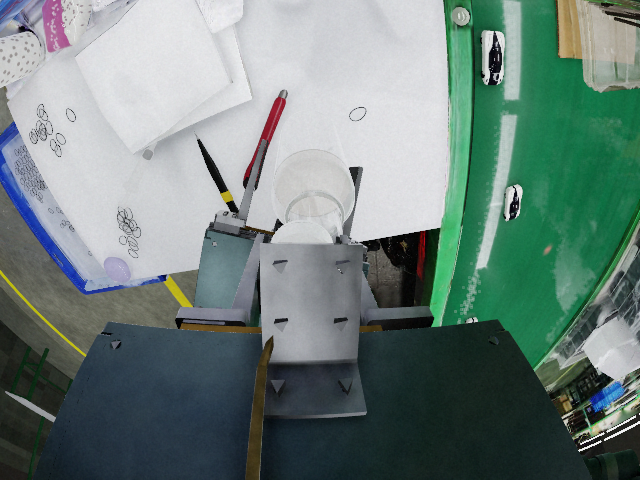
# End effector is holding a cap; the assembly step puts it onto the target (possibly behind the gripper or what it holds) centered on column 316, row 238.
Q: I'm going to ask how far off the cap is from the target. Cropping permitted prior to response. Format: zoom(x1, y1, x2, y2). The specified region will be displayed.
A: zoom(230, 150, 390, 310)
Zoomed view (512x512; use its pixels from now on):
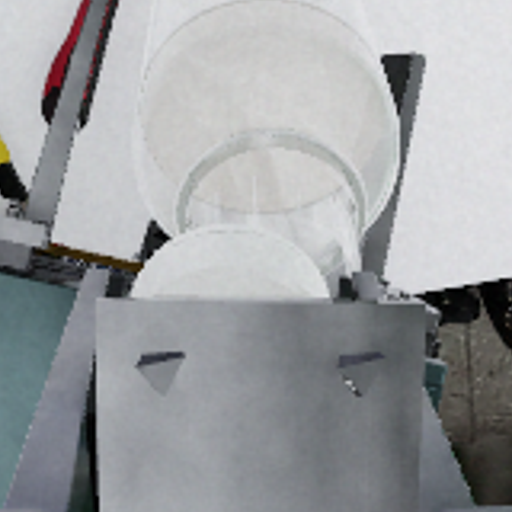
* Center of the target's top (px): (276, 283)
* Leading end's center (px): (229, 315)
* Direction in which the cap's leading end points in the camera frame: [-0.07, -0.46, 0.89]
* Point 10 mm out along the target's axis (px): (279, 318)
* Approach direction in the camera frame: [-0.06, -0.65, 0.76]
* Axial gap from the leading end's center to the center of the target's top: 7 mm
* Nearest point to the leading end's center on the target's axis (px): (278, 305)
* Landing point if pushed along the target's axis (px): (228, 292)
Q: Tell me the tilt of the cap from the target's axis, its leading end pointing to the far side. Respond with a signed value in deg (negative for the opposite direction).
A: +13
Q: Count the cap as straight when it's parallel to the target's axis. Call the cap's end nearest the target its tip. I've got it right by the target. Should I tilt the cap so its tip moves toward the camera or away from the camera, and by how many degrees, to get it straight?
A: Tip toward the camera, 13°
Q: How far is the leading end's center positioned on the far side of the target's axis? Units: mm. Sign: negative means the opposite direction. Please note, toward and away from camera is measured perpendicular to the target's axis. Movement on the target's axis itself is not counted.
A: +2
